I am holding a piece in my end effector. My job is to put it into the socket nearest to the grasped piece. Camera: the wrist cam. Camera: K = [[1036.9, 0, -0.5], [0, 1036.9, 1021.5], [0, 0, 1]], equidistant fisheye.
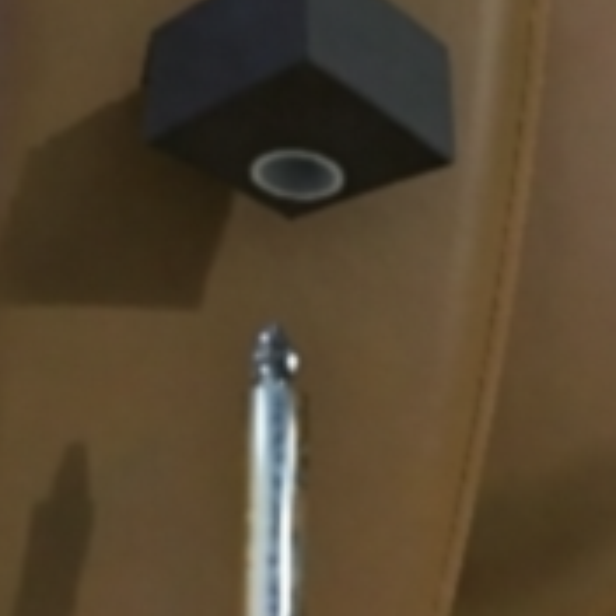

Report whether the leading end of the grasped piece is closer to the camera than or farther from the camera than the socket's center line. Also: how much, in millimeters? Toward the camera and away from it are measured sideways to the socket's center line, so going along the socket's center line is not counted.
3.3 mm farther
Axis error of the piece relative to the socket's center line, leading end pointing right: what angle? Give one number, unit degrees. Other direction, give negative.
-3
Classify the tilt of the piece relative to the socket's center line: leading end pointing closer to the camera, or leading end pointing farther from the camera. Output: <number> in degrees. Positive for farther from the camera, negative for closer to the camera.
-4
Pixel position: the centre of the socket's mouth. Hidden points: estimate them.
(297, 175)
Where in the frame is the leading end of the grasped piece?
(273, 322)
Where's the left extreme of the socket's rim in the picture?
(258, 172)
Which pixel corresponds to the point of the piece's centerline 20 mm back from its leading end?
(274, 453)
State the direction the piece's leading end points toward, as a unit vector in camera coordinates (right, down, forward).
[0.02, -0.95, -0.30]
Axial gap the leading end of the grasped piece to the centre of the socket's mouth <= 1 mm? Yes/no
no
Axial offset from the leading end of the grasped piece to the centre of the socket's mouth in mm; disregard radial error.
24.4 mm
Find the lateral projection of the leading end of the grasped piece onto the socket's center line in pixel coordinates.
(293, 314)
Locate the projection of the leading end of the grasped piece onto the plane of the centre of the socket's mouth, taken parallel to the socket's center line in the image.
(278, 185)
